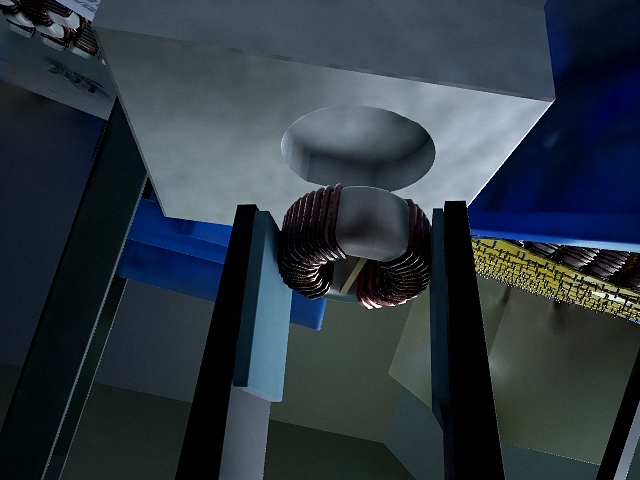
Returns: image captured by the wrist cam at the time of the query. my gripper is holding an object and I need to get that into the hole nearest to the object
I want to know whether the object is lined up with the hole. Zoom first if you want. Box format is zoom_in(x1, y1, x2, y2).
zoom_in(230, 50, 500, 320)
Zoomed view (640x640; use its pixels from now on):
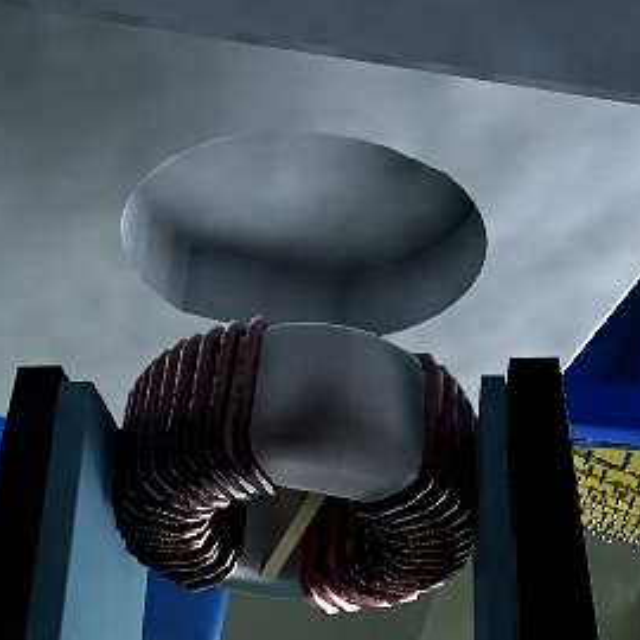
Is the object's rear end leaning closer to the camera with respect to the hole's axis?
Yes
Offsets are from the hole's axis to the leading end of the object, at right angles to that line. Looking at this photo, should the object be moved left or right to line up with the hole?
It should be moved left.
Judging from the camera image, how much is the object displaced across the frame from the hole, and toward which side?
1 mm toward the right
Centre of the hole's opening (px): (301, 251)
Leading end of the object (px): (300, 407)
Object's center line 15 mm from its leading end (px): (292, 532)
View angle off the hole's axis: 55°
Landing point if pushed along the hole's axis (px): (312, 249)
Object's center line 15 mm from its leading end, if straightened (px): (290, 539)
